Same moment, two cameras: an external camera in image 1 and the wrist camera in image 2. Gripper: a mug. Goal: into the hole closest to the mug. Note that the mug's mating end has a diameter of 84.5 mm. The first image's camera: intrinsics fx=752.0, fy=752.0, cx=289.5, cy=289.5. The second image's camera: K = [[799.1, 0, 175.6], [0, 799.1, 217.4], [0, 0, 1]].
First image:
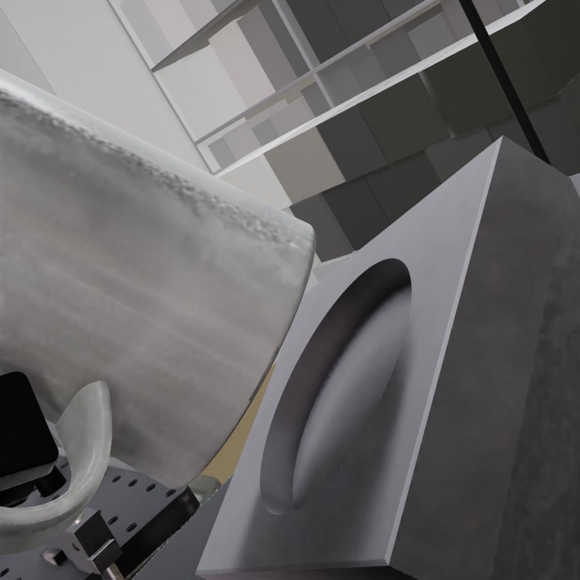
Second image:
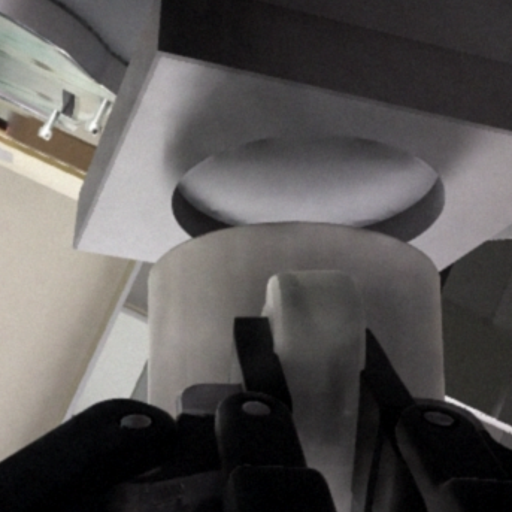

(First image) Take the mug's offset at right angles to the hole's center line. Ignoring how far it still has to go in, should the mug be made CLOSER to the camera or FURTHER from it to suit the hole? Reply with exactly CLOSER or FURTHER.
FURTHER
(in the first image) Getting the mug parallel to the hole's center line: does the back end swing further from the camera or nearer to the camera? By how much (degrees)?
0°
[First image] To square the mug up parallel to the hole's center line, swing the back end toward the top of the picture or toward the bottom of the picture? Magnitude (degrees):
1° down
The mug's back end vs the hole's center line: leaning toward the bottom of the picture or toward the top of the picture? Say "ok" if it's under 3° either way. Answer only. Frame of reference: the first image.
ok
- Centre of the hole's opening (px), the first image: (329, 380)
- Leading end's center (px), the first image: (241, 353)
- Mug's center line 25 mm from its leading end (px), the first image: (164, 312)
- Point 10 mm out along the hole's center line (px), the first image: (302, 366)
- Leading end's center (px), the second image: (290, 284)
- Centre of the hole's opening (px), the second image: (304, 209)
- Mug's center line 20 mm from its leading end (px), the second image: (291, 349)
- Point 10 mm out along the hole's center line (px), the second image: (305, 236)
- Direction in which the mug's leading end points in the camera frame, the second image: [0.05, -0.89, 0.45]
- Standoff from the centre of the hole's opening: 32 mm
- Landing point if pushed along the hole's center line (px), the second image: (288, 189)
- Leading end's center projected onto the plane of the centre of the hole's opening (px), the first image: (334, 401)
